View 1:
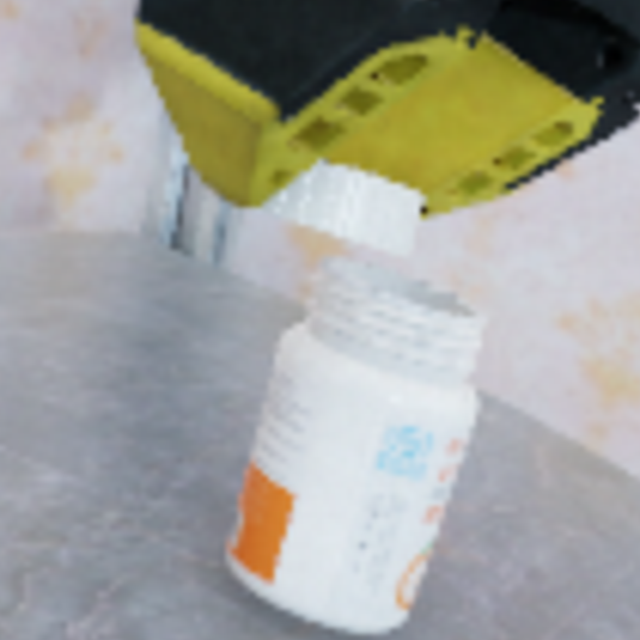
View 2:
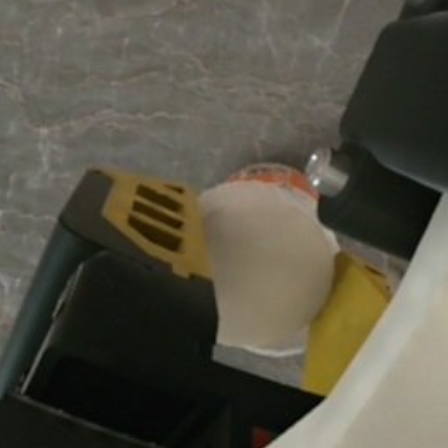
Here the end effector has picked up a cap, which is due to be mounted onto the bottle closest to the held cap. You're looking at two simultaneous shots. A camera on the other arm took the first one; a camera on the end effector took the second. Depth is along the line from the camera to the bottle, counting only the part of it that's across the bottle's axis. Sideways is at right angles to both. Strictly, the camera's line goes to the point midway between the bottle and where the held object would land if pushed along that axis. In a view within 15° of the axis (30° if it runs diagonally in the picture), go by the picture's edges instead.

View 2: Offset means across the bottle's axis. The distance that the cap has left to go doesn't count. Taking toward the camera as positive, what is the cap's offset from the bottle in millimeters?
21.7 mm
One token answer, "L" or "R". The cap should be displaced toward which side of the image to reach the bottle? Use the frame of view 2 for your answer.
R
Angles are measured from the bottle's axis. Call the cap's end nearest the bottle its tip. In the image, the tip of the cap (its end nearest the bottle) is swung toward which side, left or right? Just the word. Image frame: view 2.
left
